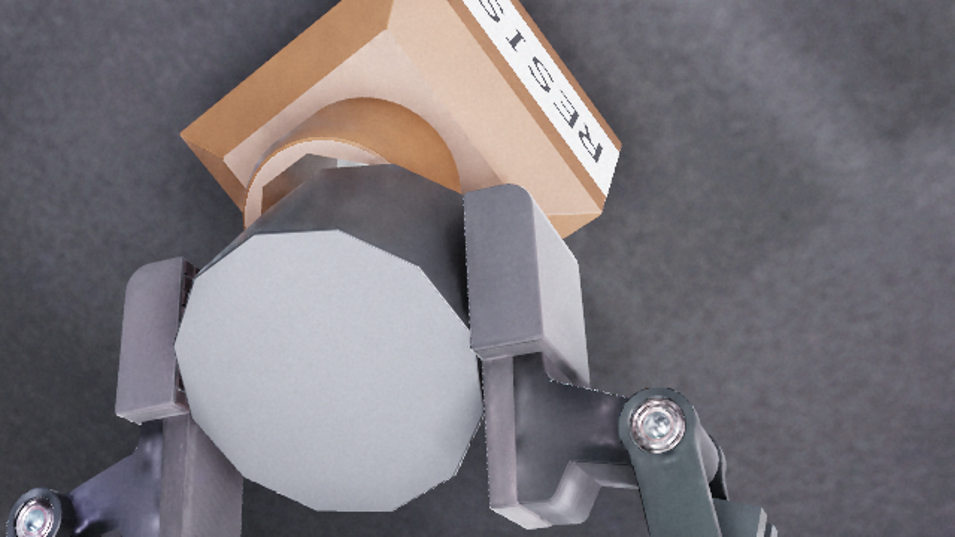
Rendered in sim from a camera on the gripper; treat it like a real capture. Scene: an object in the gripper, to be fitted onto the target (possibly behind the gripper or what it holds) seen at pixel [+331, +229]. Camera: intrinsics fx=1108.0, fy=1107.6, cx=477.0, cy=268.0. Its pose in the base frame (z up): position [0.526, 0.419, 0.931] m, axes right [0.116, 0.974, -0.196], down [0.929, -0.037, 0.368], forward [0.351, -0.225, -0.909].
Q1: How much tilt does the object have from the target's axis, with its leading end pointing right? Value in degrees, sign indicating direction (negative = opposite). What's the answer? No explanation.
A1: +0.1
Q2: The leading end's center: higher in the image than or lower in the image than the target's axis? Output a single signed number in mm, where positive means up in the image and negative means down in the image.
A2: -6.8
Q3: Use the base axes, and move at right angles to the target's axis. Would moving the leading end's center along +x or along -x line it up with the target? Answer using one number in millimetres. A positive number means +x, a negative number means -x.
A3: -7.6
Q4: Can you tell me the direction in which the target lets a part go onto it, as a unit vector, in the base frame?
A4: [0.00, 0.00, -1.00]
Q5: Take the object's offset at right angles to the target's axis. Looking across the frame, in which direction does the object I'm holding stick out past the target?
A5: To the right.
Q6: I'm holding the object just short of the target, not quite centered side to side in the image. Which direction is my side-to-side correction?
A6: Leftward.
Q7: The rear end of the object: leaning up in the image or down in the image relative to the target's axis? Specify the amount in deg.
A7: 1.1° down
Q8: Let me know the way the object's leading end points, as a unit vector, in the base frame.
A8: [-0.02, 0.00, -1.00]
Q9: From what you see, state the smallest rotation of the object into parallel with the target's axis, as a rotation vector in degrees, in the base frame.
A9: [0, -1, 0]
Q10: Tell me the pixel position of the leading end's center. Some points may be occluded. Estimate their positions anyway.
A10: (382, 295)
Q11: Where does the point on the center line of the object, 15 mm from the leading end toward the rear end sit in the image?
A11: (345, 349)
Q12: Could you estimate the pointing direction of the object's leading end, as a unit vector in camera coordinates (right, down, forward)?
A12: [0.20, -0.39, 0.90]
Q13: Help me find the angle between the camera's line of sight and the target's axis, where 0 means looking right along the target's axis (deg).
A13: 27.4
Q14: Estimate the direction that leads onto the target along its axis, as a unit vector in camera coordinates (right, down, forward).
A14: [0.20, -0.37, 0.91]
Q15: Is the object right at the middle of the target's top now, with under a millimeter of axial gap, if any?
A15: No
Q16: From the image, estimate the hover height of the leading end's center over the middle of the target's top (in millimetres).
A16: 3.9
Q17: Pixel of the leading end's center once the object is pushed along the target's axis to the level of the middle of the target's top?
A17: (390, 283)
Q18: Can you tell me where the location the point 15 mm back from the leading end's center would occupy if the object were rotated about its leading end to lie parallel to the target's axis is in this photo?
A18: (345, 347)
